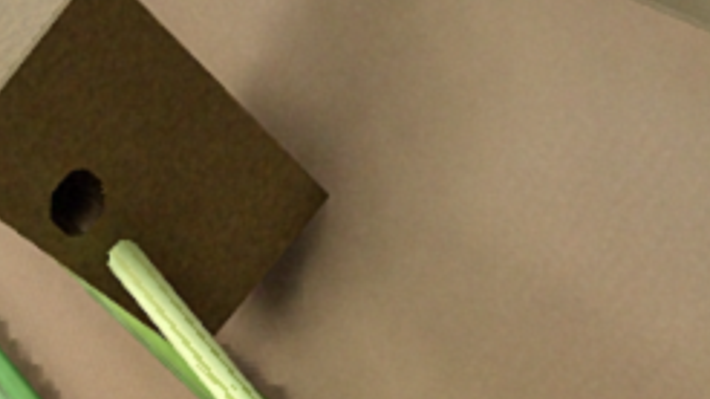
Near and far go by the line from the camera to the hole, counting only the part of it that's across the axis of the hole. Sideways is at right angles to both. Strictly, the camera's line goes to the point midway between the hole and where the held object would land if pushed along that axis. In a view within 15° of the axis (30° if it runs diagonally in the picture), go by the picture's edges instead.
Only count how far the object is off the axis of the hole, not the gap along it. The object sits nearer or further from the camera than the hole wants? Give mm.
Further, 9.1 mm.
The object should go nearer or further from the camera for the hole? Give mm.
Nearer, 9.1 mm.
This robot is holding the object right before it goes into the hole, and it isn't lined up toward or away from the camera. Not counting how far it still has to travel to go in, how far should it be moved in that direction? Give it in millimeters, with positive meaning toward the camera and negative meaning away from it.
+9.1 mm
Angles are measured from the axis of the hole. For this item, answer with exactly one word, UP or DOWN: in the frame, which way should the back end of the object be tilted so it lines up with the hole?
UP
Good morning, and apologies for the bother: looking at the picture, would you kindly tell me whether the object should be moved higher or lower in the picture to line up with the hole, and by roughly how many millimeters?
Higher, by 1.0 mm
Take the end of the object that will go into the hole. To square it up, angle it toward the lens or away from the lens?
Toward the lens
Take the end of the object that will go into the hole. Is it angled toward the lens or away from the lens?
Away from the lens
